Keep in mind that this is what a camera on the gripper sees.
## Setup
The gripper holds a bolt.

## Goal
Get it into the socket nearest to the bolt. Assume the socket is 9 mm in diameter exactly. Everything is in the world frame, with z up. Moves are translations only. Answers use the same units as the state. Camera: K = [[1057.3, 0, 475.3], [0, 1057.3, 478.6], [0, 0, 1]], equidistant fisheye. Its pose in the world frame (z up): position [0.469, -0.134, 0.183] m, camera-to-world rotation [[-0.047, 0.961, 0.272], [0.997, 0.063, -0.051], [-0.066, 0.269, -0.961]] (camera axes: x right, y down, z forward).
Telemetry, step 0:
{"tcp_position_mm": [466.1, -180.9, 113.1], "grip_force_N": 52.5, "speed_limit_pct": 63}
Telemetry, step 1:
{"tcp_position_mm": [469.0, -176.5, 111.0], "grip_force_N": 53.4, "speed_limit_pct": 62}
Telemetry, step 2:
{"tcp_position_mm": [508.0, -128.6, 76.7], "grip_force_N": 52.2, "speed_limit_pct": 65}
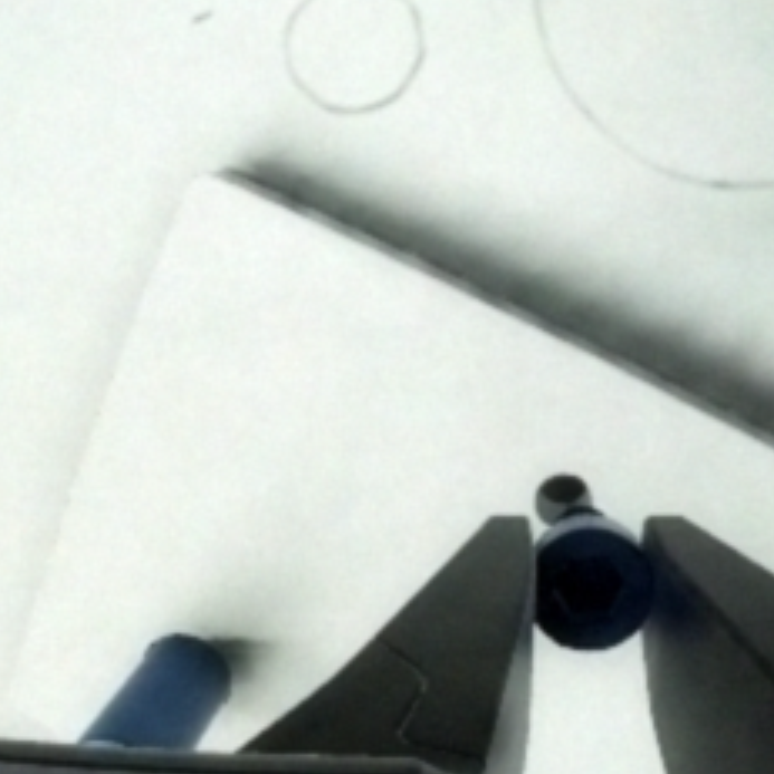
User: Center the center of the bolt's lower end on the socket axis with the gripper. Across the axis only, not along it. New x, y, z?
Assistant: [513.9, -130.0, 76.7]
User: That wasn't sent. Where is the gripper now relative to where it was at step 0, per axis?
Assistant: [41.9, 52.3, -36.4]
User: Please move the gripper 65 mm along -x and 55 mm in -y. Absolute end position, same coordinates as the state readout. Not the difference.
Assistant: [443.0, -183.6, 76.7]
